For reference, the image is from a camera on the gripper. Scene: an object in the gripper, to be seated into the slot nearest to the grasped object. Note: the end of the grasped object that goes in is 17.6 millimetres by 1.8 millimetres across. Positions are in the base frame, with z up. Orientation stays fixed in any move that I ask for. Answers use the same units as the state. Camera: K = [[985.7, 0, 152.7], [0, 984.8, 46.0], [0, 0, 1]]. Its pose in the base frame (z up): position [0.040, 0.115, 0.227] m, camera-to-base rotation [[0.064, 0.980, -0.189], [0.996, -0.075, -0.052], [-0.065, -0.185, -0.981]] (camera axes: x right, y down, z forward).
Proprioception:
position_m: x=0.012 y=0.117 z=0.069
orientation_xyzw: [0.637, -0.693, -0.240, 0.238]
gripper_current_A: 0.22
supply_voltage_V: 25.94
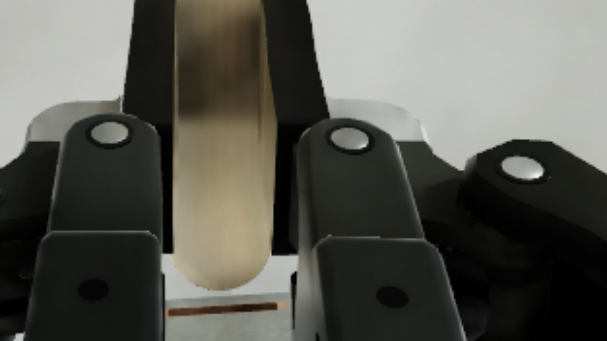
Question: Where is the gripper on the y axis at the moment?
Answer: 0.117 m
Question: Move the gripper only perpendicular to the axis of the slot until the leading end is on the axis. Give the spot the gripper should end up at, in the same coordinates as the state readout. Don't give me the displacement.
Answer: x=0.014 y=0.117 z=0.074
